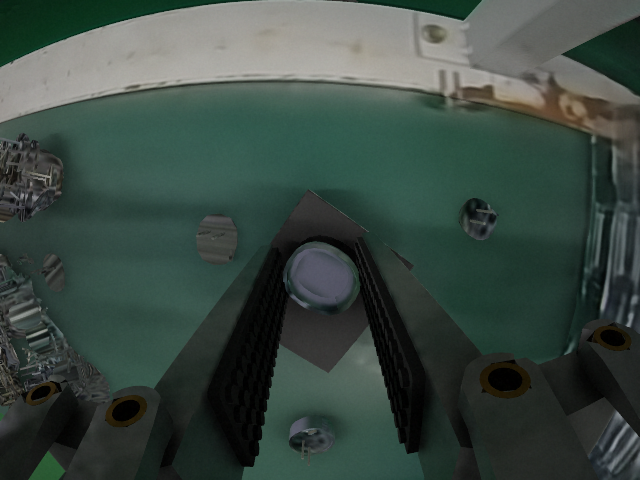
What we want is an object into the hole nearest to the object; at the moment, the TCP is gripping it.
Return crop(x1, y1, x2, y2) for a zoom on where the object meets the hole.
crop(260, 210, 400, 350)
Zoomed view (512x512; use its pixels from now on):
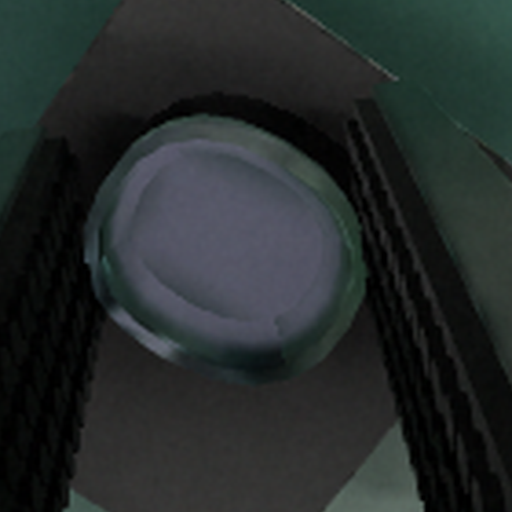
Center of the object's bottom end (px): [228, 233]
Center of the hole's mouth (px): [242, 218]
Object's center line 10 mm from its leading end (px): [226, 252]
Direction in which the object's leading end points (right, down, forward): [0.02, -0.07, 1.00]
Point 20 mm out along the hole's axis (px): [248, 272]
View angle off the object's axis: 10 deg
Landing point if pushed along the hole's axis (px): [227, 223]
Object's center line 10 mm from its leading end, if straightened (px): [229, 260]
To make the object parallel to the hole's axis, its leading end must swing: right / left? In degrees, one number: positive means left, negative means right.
2
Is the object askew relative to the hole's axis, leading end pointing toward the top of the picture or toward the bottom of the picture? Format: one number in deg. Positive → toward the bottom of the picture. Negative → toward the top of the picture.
5
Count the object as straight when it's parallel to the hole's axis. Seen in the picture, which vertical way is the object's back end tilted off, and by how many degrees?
Up, 5°
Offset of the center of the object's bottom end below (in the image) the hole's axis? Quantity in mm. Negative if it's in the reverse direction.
0.6
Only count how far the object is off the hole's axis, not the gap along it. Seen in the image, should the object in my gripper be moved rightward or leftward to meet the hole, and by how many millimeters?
Rightward, 1.6 mm
